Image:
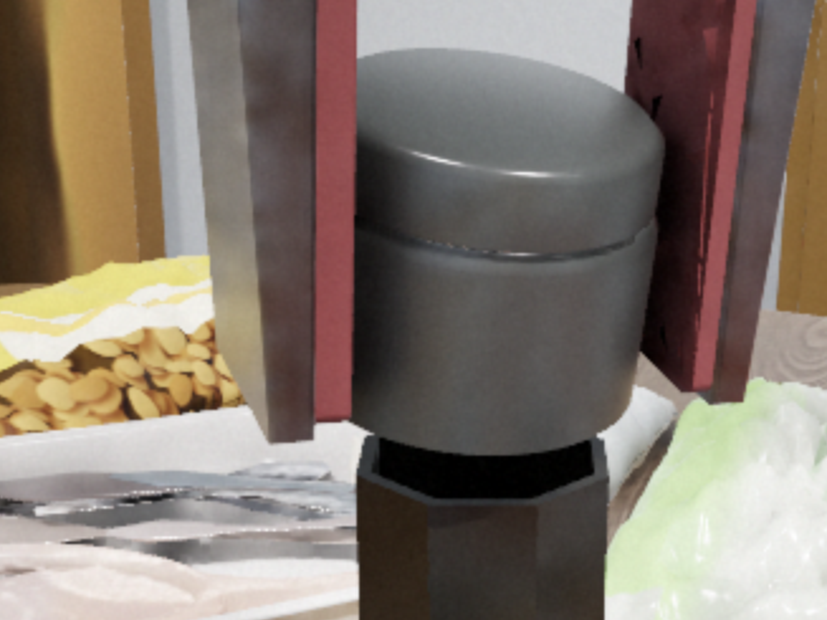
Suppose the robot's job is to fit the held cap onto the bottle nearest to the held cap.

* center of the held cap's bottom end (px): (470, 369)
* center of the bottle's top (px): (485, 455)
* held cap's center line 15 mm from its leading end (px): (484, 226)
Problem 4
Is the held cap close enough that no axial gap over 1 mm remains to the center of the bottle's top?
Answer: no
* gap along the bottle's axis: 10.0 mm
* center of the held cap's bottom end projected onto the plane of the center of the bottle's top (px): (470, 465)
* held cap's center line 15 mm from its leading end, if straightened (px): (471, 216)
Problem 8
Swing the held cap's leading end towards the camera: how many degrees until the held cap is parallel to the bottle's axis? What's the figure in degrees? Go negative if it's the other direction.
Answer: 9.7
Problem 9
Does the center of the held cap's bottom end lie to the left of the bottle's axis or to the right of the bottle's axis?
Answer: left
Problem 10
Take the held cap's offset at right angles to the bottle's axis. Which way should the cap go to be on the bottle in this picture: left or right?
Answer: right
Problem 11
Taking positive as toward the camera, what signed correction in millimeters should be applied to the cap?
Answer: -2.6 mm
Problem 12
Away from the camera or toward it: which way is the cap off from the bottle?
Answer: toward
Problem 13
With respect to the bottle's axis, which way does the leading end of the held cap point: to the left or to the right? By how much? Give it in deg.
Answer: 4.6° left
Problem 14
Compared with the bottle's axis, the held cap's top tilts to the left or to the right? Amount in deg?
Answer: 4.6° right
